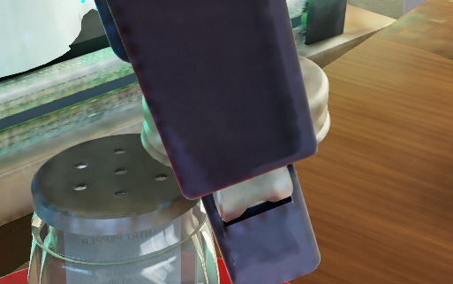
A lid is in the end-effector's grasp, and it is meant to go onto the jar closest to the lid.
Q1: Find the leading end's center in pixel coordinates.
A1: [236, 127]
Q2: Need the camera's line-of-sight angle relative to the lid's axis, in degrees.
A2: 62.3°
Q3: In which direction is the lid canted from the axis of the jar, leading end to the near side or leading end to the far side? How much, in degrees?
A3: far side, 1.4°
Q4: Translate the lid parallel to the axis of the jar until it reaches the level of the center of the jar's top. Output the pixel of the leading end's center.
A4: [236, 148]
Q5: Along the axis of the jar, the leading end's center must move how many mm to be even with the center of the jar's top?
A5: 5.7 mm
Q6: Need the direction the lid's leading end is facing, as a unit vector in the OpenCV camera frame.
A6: [0.05, 0.90, 0.43]
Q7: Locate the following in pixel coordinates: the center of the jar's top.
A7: [121, 170]
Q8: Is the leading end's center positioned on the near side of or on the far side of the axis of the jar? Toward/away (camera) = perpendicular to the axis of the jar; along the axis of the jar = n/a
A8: far side
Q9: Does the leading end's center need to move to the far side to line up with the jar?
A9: no
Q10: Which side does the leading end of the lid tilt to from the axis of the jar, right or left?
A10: right
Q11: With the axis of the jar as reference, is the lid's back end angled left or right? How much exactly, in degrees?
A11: left, 1.6°
